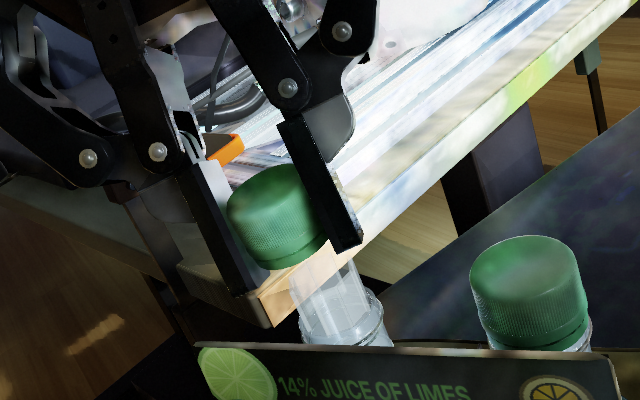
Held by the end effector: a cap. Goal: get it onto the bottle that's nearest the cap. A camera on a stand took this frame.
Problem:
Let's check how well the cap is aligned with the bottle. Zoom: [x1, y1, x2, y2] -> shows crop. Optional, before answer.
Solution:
[250, 180, 440, 370]
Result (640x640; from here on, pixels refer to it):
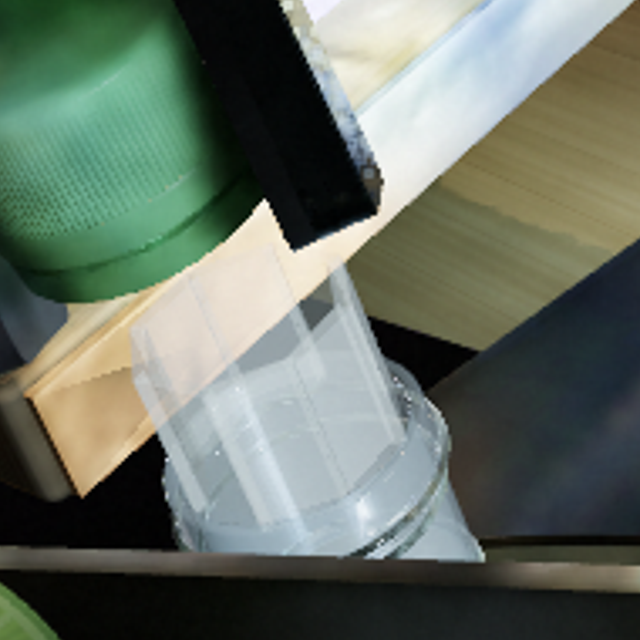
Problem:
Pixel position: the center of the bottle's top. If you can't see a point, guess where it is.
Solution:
(238, 316)
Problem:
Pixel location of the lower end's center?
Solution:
(148, 203)
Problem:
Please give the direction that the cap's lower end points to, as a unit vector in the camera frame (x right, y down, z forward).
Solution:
[0.43, 0.77, 0.47]
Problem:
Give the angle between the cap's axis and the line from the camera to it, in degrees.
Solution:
60°
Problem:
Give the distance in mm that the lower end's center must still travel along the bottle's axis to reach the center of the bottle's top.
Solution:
10.3 mm
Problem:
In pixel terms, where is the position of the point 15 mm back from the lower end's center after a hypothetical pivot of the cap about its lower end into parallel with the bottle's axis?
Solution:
(82, 56)
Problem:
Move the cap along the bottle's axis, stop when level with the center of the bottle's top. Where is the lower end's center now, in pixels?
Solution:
(191, 298)
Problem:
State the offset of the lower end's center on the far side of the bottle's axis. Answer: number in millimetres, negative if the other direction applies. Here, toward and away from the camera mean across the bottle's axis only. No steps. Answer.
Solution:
5.7
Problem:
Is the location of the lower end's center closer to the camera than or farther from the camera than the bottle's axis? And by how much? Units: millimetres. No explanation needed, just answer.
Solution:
Farther, 5.7 mm
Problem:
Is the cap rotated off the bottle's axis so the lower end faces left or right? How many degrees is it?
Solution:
Right, 6°
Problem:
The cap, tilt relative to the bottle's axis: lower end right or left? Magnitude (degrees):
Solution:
Right, 6°
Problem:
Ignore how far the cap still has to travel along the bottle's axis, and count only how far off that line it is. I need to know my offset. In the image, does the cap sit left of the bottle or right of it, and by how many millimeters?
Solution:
Left of it, 3.0 mm
